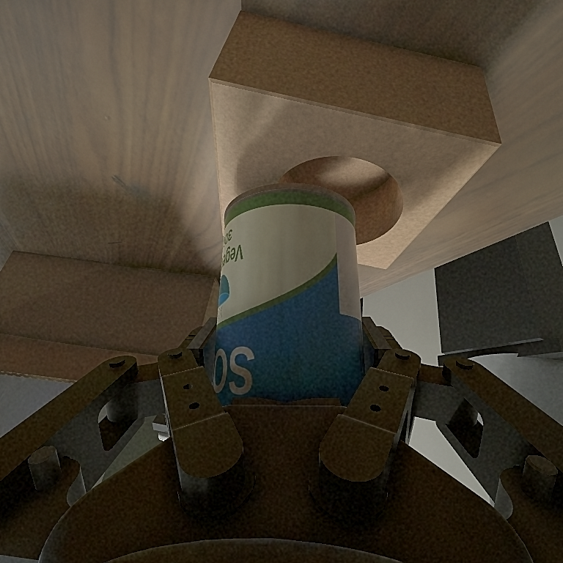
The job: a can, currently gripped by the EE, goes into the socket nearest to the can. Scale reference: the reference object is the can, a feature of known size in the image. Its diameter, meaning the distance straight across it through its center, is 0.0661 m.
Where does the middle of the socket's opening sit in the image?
(334, 209)
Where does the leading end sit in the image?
(289, 222)
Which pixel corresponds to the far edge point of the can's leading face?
(287, 248)
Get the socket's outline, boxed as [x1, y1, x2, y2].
[272, 156, 403, 246]
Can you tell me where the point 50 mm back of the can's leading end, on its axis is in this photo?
(288, 318)
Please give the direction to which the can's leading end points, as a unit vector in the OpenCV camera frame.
[0.01, -0.95, 0.31]
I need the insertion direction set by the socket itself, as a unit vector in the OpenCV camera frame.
[0.16, -0.88, 0.45]
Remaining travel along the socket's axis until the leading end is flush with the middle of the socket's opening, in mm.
11 mm
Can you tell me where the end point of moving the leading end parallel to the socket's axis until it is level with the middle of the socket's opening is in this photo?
(292, 205)
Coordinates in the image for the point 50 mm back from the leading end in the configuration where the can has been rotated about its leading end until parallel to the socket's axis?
(272, 312)
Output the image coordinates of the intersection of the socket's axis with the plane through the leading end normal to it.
(332, 227)
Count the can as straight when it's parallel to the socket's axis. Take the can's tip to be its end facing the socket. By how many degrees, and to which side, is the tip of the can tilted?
8° to the left
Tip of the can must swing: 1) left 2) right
2
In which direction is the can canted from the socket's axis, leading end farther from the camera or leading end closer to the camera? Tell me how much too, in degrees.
closer, 9 degrees
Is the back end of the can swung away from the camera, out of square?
Yes
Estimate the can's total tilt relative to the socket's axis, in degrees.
13 degrees
